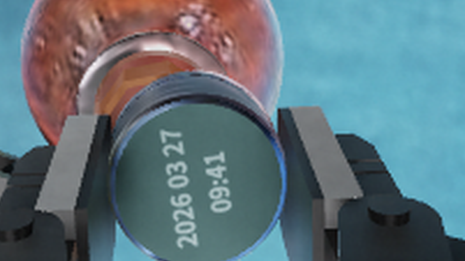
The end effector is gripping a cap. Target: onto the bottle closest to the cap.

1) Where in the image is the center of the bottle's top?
[157, 131]
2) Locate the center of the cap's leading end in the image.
[193, 152]
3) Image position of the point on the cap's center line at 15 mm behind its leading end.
[198, 184]
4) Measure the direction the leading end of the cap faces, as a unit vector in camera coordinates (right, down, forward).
[-0.04, -0.10, 0.99]
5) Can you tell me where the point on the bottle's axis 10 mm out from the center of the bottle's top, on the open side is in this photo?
[158, 149]
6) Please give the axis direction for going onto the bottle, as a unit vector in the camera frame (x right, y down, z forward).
[-0.04, -0.13, 0.99]
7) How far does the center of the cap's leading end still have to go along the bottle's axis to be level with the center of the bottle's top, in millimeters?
21 mm
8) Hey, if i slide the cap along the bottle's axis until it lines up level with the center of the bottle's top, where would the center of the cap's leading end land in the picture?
[188, 115]
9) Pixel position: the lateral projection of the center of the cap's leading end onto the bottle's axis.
[159, 170]
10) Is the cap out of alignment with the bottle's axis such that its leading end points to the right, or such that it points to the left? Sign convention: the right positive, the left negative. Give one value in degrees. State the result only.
0
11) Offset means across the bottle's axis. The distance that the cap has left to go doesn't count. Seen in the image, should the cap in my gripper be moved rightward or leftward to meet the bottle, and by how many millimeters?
Leftward, 6 mm
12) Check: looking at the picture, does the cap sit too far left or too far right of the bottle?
Too far right
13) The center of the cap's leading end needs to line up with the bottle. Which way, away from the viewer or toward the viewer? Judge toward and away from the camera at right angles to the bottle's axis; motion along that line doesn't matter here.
away
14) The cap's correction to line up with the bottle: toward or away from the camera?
Away
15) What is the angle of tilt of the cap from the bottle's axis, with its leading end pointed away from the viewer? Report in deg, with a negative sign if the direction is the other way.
1
